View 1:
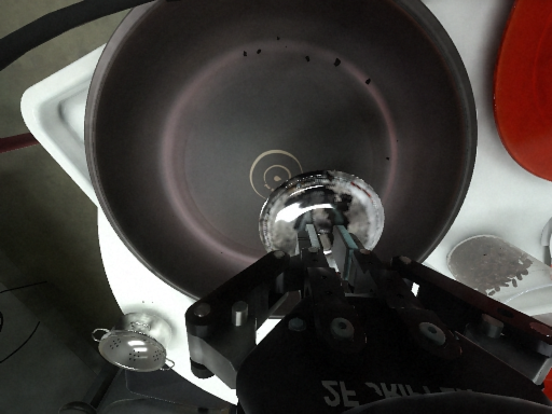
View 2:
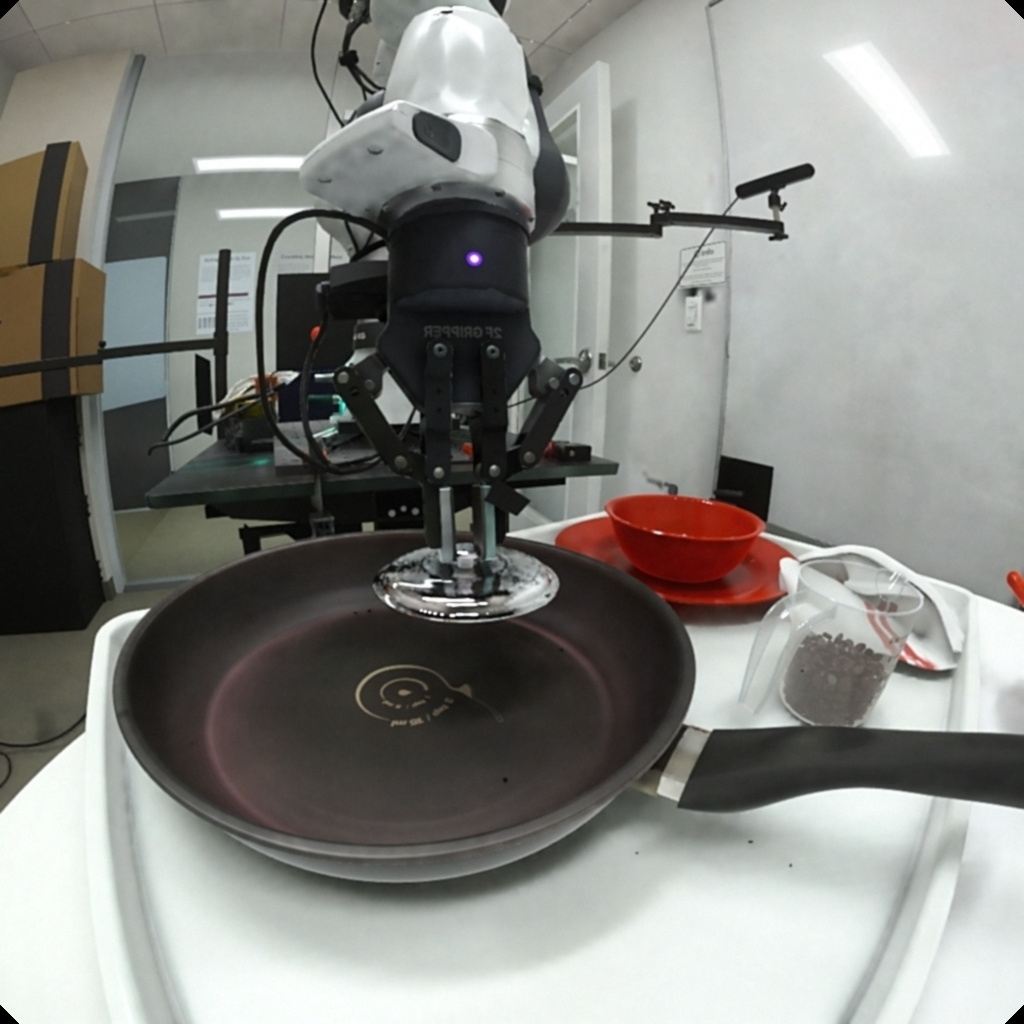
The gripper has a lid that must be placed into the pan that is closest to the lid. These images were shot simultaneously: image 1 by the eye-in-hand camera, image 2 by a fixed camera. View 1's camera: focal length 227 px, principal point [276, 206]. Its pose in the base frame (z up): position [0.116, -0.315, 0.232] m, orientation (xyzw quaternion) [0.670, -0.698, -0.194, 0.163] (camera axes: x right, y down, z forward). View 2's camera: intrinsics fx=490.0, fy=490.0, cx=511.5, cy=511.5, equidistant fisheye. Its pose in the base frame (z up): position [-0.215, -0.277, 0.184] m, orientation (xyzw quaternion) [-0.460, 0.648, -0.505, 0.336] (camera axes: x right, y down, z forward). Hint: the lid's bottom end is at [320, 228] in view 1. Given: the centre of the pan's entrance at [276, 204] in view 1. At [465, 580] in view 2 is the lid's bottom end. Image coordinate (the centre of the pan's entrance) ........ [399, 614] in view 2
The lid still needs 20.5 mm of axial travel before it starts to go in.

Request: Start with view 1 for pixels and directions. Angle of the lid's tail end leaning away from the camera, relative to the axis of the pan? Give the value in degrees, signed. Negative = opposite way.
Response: -1.0

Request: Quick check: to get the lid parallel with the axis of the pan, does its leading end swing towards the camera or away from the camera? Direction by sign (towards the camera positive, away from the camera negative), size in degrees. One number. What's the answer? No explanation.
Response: 1.0

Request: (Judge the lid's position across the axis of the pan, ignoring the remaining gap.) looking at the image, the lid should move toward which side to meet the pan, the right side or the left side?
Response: the left side

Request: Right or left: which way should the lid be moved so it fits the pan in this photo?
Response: left

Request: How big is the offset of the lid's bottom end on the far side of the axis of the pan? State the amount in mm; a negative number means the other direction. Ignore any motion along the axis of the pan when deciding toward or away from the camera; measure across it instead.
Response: 14

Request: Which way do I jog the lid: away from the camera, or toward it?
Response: toward
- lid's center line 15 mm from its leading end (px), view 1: [322, 239]
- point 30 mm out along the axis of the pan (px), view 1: [275, 224]
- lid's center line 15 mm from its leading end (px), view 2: [465, 553]
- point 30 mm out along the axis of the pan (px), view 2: [396, 562]
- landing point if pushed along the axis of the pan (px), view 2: [466, 615]
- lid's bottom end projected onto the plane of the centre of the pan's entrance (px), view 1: [316, 214]
